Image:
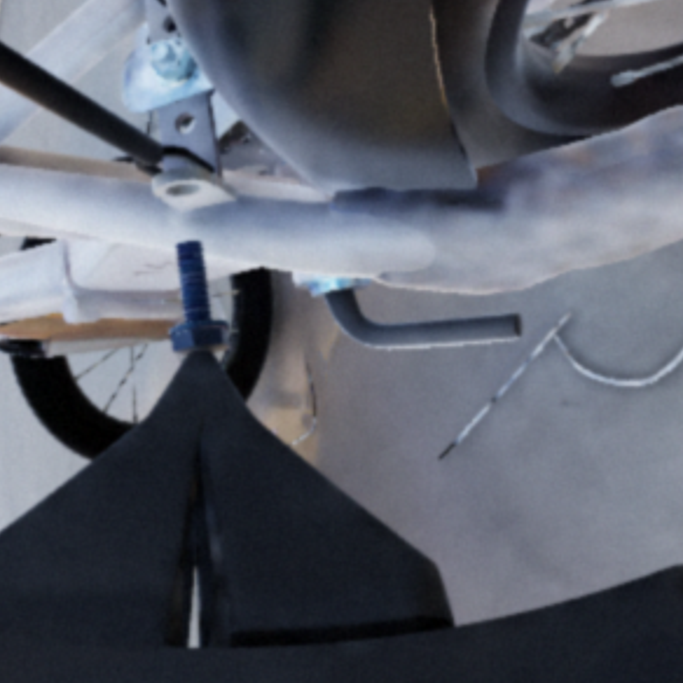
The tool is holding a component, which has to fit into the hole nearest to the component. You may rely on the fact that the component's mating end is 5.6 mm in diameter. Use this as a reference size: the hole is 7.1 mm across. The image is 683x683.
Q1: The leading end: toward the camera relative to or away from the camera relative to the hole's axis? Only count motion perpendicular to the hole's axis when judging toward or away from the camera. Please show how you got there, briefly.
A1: Leading end at [188, 245], hole at [183, 189]
Gap along the axis ≈ 11.0 mm
Pushed straight in, it lands at [183, 194]
Its miss has a component of 5.0 px away from the camera
Scale that way ≈ 1.56 px/mm
Offset = 5.0 / 1.56 = 3.2 mm
Answer: away

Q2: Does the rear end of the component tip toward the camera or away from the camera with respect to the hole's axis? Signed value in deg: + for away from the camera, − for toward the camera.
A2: -5
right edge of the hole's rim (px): [200, 187]
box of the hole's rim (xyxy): [165, 183, 200, 195]
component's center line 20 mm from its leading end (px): [200, 341]
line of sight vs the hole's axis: 71 degrees
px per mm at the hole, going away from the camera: 1.6
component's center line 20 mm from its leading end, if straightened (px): [199, 343]
